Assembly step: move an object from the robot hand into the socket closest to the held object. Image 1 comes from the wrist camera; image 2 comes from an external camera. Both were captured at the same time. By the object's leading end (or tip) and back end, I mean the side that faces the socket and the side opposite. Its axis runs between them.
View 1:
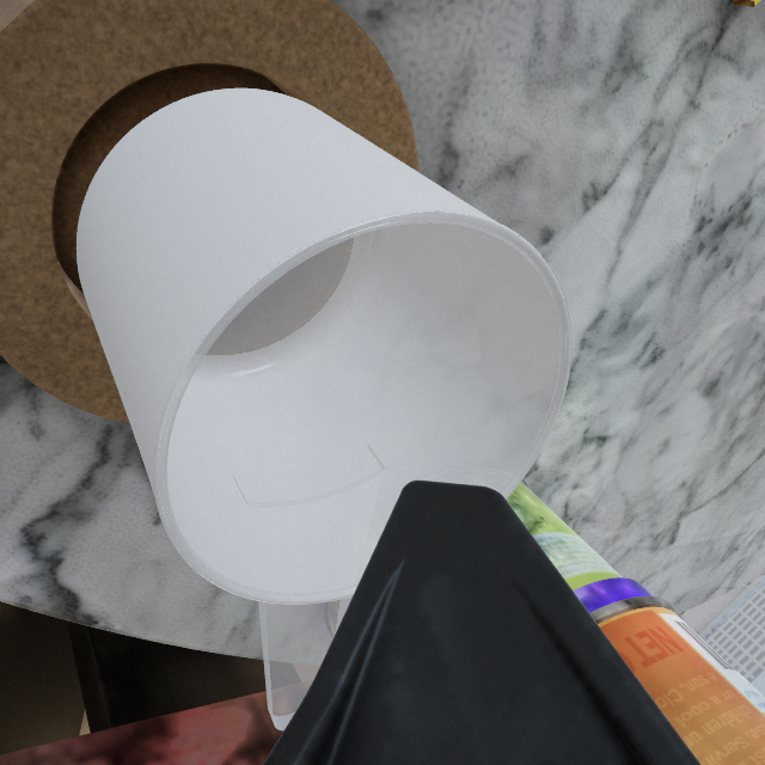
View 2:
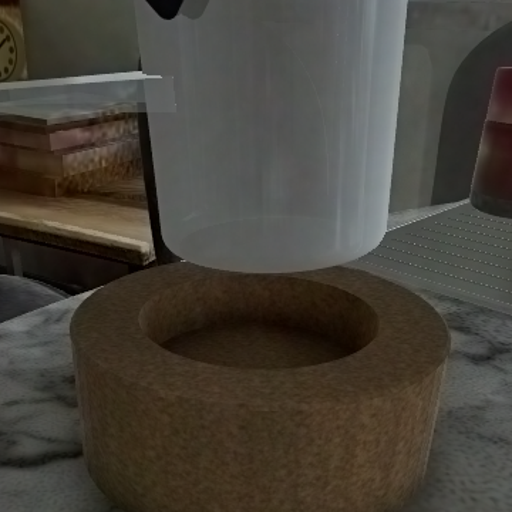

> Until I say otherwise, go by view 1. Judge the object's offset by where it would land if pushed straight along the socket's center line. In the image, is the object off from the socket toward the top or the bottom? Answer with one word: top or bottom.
top
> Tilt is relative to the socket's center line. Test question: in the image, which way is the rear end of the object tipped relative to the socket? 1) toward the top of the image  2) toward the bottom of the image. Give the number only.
2
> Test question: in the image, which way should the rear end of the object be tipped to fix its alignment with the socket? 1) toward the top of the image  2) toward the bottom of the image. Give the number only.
1
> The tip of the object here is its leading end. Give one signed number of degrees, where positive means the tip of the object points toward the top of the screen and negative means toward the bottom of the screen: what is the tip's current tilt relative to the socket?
2
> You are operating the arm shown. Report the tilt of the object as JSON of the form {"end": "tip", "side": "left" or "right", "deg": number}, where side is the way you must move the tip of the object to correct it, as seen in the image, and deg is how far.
{"end": "tip", "side": "left", "deg": 2}
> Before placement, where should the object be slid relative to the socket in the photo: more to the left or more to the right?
It should be slid more to the right.
